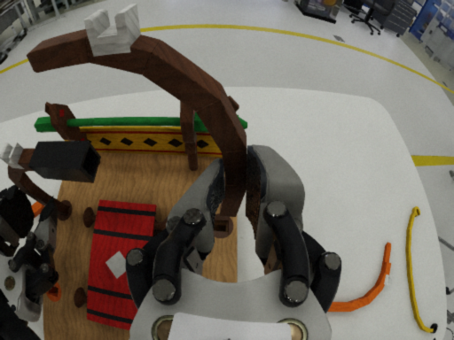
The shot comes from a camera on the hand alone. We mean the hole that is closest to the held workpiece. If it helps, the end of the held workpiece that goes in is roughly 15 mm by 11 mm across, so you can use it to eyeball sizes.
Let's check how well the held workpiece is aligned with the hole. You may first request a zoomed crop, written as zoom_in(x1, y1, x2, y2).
zoom_in(160, 160, 260, 260)
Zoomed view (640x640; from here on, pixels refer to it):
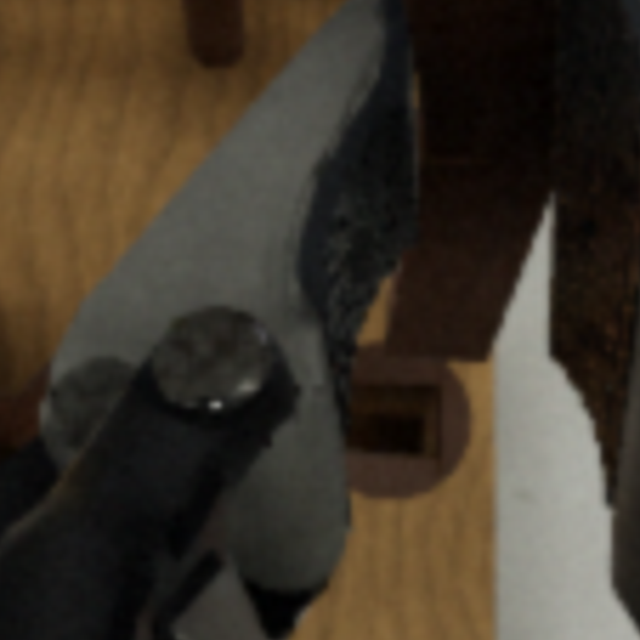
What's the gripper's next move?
Tilt the held workpiece's upper end 4.8° down in the image, pivoting on its leading end. Move the held workpiece 0.47 cm left and 0.65 cm down in the image. Then slide it straight in.
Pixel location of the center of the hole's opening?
x=390, y=419
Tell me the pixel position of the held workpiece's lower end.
x=435, y=333
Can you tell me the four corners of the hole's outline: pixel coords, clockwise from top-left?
x=344, y=383, x=437, y=387, x=436, y=455, x=342, y=451
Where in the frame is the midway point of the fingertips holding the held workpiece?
x=485, y=4
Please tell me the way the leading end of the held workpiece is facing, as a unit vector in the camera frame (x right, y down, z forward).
[-0.09, 0.52, 0.85]
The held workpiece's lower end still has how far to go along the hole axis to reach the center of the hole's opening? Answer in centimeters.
Can't tell exactly when looking along the axis: about 1.70 to 4.10 cm. A side view would help.
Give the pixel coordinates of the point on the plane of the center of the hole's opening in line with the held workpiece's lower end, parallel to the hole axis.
x=418, y=382
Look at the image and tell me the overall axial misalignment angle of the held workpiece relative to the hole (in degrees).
4.8
